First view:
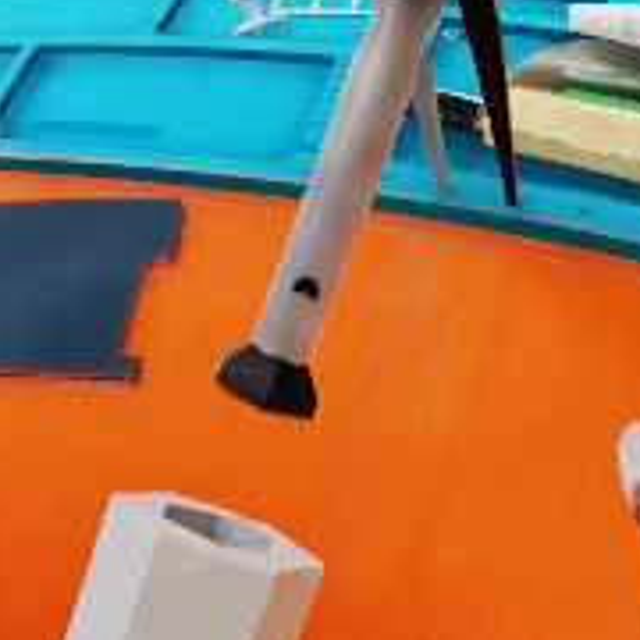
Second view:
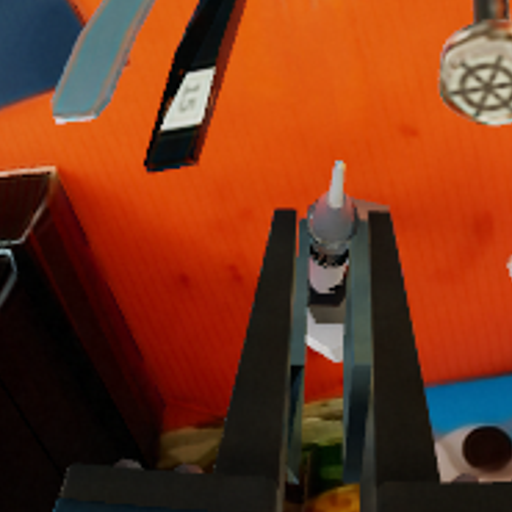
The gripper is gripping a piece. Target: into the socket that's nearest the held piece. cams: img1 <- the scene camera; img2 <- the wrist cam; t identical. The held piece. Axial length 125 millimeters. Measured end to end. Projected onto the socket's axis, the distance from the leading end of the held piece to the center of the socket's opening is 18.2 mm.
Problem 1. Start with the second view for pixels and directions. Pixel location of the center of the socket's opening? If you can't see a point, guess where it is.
[332, 295]

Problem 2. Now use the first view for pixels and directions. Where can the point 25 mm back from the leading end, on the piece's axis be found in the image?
[329, 222]

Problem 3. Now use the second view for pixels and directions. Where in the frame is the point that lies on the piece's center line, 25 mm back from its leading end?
[327, 267]

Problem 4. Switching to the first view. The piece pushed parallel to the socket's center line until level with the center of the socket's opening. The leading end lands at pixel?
[218, 527]

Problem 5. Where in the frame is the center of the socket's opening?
[220, 528]

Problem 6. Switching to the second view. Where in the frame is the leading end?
[325, 280]

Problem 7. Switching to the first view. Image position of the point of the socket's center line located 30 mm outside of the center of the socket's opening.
[290, 315]

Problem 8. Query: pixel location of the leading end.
[261, 400]

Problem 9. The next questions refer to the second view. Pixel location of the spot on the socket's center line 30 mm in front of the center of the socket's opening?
[322, 270]

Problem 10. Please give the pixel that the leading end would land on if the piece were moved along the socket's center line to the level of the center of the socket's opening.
[331, 295]

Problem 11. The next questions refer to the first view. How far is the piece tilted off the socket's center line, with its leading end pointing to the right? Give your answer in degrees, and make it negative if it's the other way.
-3

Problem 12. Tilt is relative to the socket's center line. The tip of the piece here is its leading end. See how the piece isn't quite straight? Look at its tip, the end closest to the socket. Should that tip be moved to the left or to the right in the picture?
Right

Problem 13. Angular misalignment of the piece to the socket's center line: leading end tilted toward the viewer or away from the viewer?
Away

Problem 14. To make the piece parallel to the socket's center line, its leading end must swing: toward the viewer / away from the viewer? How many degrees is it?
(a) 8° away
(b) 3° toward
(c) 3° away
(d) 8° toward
d

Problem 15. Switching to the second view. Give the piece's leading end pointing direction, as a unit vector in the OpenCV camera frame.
[0.07, 0.31, 0.95]

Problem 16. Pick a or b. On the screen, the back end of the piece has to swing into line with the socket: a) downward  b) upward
b

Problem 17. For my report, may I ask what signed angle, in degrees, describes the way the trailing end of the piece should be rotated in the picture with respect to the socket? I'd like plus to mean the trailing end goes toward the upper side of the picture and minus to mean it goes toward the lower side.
+6°
